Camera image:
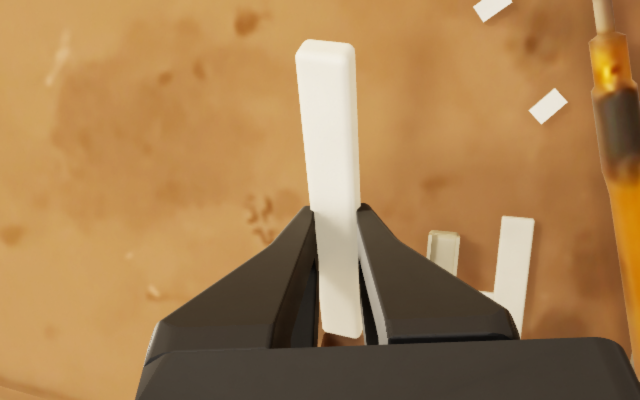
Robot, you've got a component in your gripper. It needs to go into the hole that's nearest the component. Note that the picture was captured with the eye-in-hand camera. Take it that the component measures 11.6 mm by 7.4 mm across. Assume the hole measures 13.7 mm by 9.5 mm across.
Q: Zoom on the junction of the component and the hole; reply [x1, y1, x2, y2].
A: [250, 190, 450, 390]
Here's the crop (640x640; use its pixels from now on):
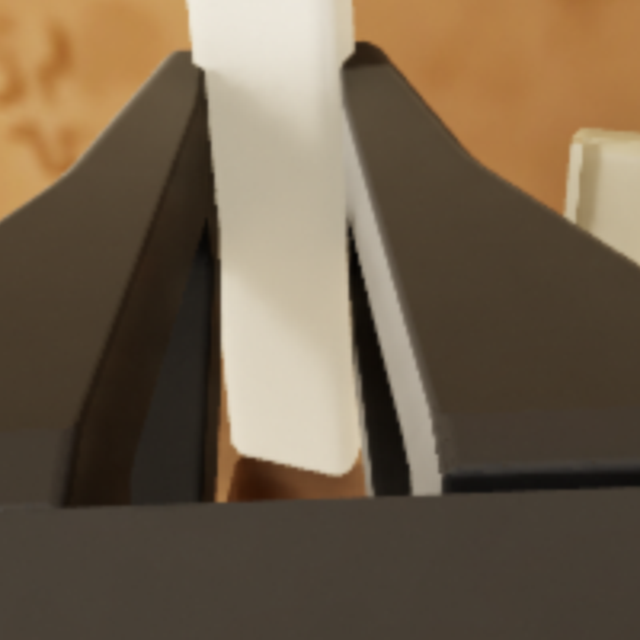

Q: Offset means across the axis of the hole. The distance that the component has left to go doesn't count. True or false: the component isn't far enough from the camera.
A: True

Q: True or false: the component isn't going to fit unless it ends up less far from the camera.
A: False
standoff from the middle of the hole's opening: 13 mm
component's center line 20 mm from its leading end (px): (290, 294)
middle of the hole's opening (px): (299, 497)

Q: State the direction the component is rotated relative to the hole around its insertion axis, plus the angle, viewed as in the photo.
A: clockwise, 7°
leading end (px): (300, 441)

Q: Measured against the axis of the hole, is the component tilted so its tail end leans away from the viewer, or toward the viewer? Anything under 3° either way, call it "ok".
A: ok

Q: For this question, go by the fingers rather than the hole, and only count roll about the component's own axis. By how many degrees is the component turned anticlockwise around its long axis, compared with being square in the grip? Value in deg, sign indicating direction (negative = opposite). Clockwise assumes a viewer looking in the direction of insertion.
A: -18
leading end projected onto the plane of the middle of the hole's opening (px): (302, 527)
